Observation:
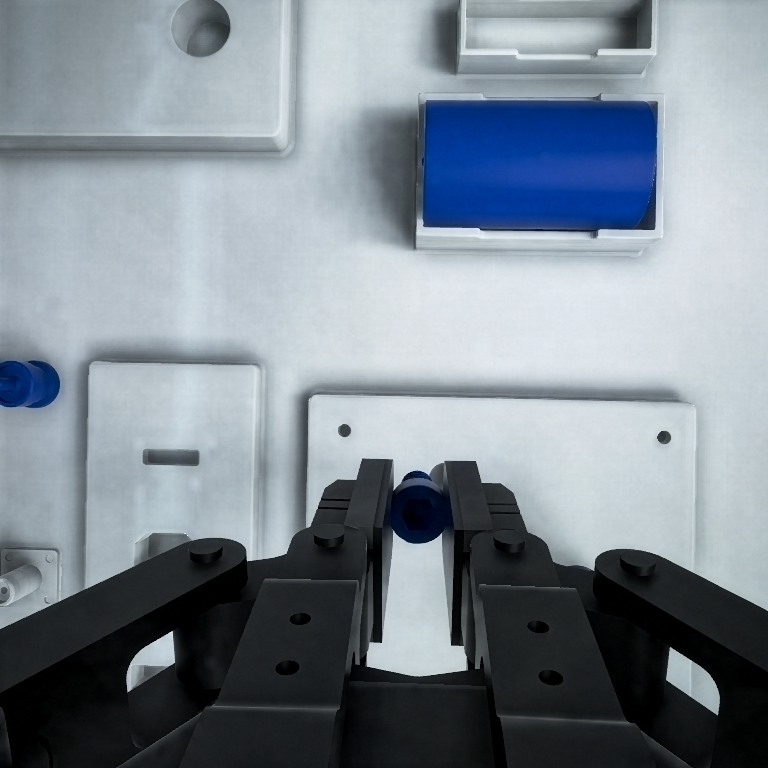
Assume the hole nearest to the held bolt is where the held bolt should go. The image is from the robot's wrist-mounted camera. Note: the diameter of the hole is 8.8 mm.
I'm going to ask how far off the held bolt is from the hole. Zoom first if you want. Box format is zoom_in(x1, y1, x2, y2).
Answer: zoom_in(340, 410, 490, 560)
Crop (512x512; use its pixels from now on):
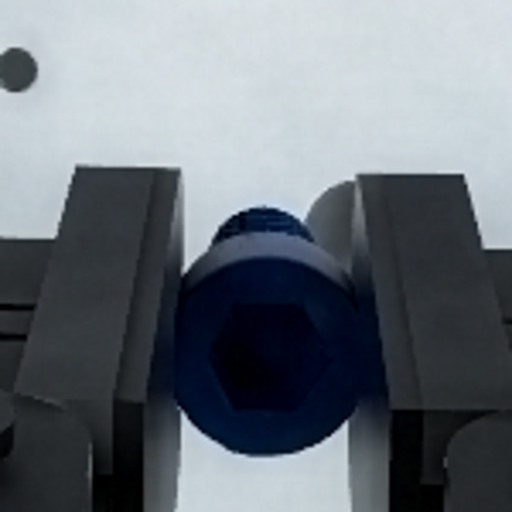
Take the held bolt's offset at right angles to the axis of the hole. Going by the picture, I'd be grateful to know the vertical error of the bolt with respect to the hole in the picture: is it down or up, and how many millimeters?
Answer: Up, 1.4 mm
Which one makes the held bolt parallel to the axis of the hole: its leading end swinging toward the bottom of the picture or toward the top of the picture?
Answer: down
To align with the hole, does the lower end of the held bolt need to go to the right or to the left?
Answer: right
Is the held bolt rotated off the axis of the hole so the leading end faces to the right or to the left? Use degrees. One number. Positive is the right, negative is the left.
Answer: -1
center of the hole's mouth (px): x=356, y=235
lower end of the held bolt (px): x=262, y=261
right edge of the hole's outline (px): x=410, y=235
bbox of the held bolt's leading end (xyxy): [206, 205, 319, 316]
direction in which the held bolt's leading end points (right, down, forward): [0.04, -0.07, 1.00]
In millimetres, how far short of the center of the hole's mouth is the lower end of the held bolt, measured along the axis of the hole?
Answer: Hard to tell when looking along the axis: probably 21 to 42 mm. A side view would settle it.
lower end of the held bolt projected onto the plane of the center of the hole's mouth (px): x=262, y=217
